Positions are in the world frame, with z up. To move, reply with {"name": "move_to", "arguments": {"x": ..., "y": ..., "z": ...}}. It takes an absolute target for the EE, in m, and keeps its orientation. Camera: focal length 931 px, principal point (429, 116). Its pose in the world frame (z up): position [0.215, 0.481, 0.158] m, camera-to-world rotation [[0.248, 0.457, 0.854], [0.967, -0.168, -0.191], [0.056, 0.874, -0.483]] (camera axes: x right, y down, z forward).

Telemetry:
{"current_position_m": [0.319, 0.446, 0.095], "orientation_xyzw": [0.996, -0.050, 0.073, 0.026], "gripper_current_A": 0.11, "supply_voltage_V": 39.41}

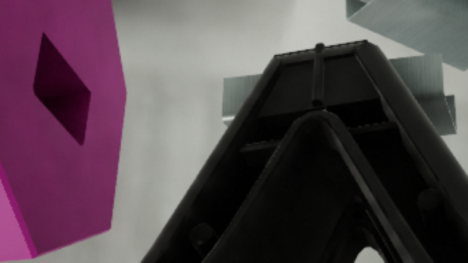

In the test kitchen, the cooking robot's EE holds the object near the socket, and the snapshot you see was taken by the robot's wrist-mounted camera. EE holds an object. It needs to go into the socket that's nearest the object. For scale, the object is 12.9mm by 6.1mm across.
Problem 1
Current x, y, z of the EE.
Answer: [0.319, 0.446, 0.095]
